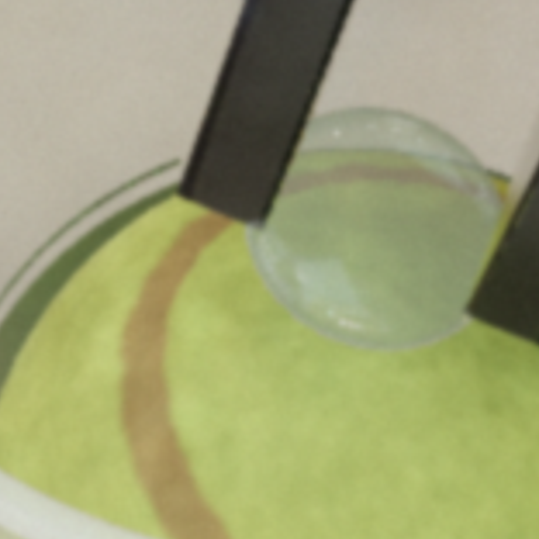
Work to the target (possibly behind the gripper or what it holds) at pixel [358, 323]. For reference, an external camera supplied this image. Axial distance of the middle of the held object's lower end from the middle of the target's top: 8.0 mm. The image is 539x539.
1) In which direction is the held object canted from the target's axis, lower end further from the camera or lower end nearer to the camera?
further
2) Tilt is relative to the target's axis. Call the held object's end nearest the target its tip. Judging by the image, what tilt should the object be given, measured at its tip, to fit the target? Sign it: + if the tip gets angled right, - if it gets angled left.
12°
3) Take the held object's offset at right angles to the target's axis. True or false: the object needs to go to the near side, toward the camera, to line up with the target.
True
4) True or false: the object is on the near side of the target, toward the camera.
False
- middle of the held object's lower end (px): (369,246)
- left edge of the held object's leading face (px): (243,230)
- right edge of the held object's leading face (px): (493,261)
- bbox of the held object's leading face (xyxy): [244, 135, 492, 358]
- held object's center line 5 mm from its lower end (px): (382,215)
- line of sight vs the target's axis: 33°
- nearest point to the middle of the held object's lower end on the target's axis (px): (359,267)
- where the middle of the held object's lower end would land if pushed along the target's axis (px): (367,302)
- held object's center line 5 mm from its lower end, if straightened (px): (370,210)
